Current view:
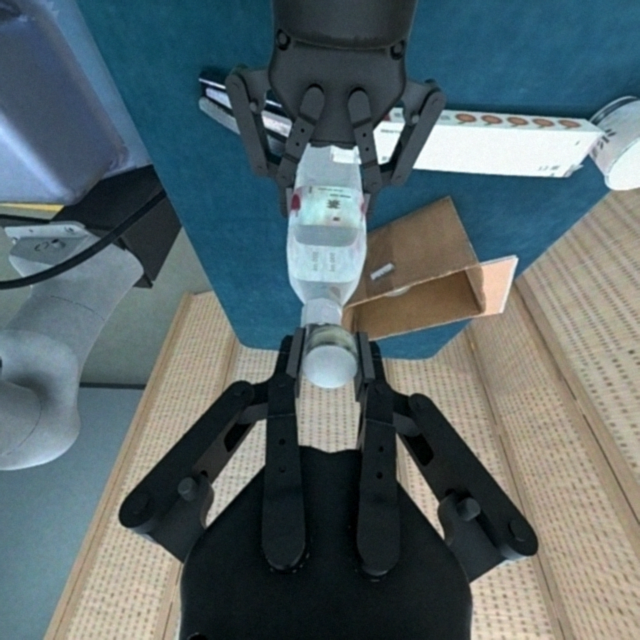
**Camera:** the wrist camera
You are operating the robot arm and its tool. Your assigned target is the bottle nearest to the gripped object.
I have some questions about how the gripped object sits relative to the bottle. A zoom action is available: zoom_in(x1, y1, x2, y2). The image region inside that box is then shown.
zoom_in(280, 310, 380, 410)
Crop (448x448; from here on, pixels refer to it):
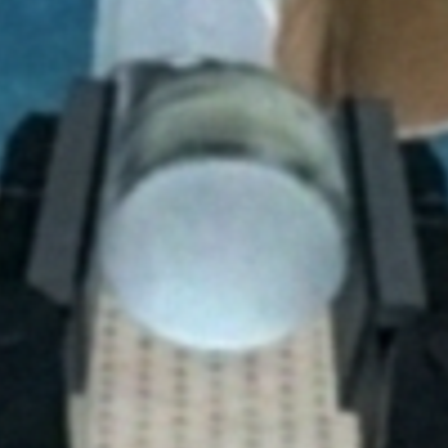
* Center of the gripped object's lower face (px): x=222, y=164
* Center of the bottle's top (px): x=182, y=99
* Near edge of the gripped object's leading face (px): x=225, y=59
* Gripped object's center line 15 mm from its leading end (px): x=223, y=225
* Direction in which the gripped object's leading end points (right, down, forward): [0.03, -0.42, 0.91]
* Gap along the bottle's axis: 10.2 mm
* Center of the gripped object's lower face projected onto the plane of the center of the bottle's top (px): x=223, y=100

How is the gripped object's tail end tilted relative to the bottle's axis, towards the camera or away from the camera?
Towards

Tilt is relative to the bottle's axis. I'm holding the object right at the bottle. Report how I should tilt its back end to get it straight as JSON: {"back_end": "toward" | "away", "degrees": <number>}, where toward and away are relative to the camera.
{"back_end": "away", "degrees": 33.2}
